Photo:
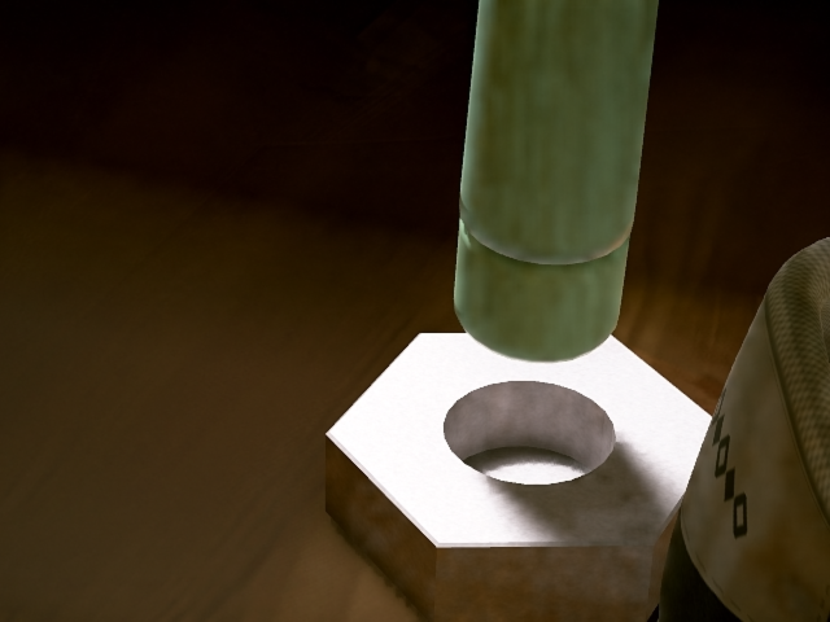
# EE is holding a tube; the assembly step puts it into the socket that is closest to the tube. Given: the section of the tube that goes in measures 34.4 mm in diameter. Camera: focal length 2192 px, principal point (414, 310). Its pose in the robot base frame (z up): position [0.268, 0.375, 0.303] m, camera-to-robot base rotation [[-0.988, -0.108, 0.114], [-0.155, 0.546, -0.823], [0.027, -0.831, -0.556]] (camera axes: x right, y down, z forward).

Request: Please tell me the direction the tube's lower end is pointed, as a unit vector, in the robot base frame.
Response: [0.03, -0.06, -1.00]
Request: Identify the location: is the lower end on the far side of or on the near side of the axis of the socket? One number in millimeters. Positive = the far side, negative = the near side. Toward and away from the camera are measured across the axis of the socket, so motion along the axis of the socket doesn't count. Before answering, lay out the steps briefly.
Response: Lower end at (535, 315), socket at (529, 430)
Gap along the axis ≈ 30.3 mm
Pushed straight in, it lands at (527, 430)
Its miss has a component of 0.3 px to the near side
Scale that way ≈ 2.75 px/mm
Offset = 0.3 / 2.75 = 0.1 mm
Answer: -0.1
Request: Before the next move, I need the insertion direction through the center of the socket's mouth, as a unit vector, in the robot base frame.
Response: [0.00, 0.00, -1.00]
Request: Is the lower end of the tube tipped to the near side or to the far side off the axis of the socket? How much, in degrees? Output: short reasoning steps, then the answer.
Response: If it were straight, the tube would be seen about 56° from end-on
It's seen about 53° from end-on
Its tail end leans 56 - 53 = 3° to the near side, so its lower end points to the far side
Answer: far side, 3 degrees
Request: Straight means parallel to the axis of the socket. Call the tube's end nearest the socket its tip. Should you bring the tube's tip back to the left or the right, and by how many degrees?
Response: The right, 2°
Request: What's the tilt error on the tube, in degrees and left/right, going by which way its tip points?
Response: 2° left
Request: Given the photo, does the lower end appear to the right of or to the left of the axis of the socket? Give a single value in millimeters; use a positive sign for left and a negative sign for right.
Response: 0.4
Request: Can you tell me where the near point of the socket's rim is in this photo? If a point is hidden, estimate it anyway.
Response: (525, 484)
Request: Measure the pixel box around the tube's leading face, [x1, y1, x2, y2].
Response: [455, 267, 616, 366]
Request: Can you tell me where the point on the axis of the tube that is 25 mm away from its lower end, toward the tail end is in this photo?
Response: (545, 218)
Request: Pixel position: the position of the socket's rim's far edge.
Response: (532, 380)
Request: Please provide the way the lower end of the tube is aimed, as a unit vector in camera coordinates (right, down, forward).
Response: [-0.05, 0.79, 0.61]
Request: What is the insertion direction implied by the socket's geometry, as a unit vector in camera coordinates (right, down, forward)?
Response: [-0.03, 0.83, 0.56]
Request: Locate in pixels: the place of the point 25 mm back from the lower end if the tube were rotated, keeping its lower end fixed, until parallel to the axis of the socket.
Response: (542, 213)
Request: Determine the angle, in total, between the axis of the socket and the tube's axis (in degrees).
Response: 4 degrees
